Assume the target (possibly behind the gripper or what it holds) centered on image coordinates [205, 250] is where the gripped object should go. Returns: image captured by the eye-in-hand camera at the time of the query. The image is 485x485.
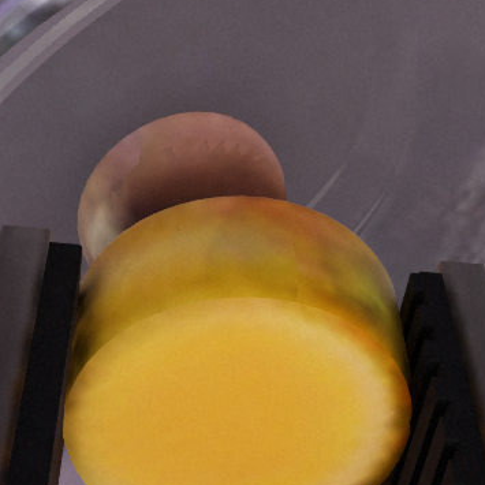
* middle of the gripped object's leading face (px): (234, 318)
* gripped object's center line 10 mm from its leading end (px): (234, 393)
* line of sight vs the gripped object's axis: 42 deg
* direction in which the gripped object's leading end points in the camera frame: [-0.02, -0.48, 0.88]
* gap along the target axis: 12 mm
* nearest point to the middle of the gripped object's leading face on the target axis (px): (240, 320)
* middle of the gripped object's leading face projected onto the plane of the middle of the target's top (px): (199, 248)
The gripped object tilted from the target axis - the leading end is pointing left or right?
right
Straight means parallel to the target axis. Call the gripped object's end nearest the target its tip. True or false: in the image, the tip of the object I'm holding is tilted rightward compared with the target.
True
